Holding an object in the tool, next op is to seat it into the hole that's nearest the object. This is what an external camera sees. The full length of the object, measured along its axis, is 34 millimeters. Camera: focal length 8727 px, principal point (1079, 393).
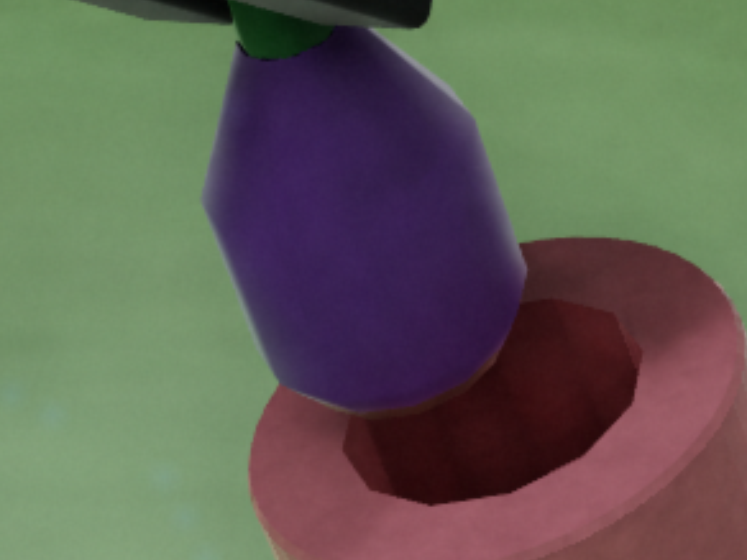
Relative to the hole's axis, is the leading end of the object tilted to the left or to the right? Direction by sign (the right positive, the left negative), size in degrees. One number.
-2
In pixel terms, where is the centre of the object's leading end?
(409, 359)
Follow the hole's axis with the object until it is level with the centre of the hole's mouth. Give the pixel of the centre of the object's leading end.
(427, 402)
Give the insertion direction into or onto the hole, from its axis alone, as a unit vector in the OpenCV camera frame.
[0.27, 0.76, 0.60]
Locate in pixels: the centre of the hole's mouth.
(492, 400)
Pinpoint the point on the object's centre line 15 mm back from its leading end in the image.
(332, 144)
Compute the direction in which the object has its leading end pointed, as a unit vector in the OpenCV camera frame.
[0.24, 0.77, 0.59]
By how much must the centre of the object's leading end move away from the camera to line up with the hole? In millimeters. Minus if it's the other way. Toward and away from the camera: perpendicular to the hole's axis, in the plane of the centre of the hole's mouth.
-2
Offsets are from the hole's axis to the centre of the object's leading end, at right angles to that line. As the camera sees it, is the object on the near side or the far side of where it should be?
the far side
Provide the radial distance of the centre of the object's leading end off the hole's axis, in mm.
4
